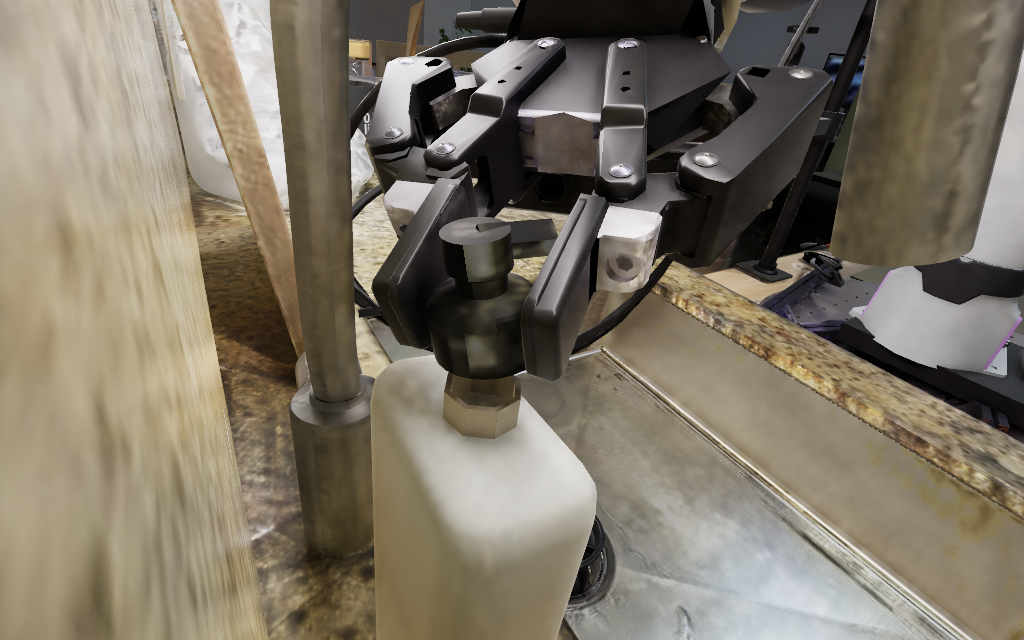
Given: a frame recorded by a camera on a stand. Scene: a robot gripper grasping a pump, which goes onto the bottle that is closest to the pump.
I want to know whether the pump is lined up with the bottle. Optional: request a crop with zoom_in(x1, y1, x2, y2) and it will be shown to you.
zoom_in(360, 150, 650, 440)
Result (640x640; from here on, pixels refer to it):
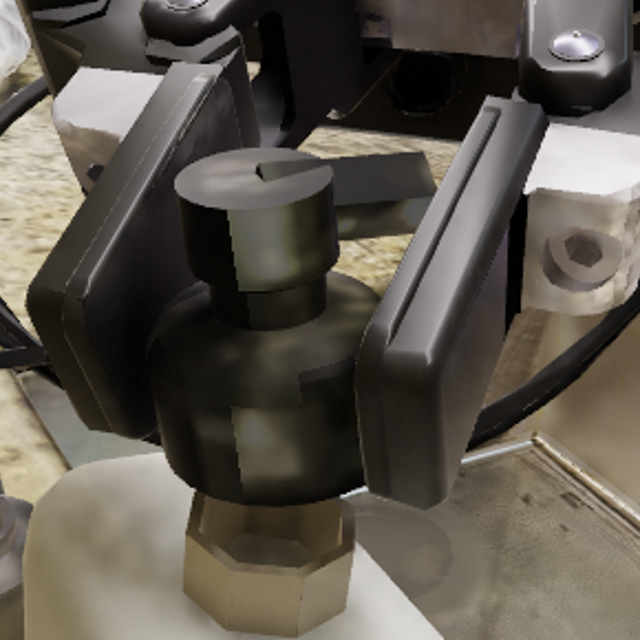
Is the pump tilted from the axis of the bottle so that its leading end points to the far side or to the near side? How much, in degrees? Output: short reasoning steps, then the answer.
If it were straight, the pump would be seen about 57° from end-on
It's seen about 51° from end-on
Its back end leans 57 - 51 = 6° to the near side, so its leading end points to the far side
Answer: Far side, 6°
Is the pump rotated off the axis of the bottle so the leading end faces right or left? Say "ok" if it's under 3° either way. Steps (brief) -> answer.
Leading end at [285, 437]
30 mm back along its center line: [254, 180]
If it were straight, that would be at [315, 168]
The difference has a component of 58.9 px left
At about 10.99 px/mm, that's 58.9 / 10.99 = 5.4 mm
Its back end leans asin(5.4 / 30) = 10° that way, so its leading end points right
Answer: Right
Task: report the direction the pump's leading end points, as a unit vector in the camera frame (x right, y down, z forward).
[0.07, 0.81, 0.59]
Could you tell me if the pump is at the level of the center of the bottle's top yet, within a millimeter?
No
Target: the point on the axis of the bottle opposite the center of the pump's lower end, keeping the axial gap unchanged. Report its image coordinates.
[281, 437]
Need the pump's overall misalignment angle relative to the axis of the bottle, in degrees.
12°
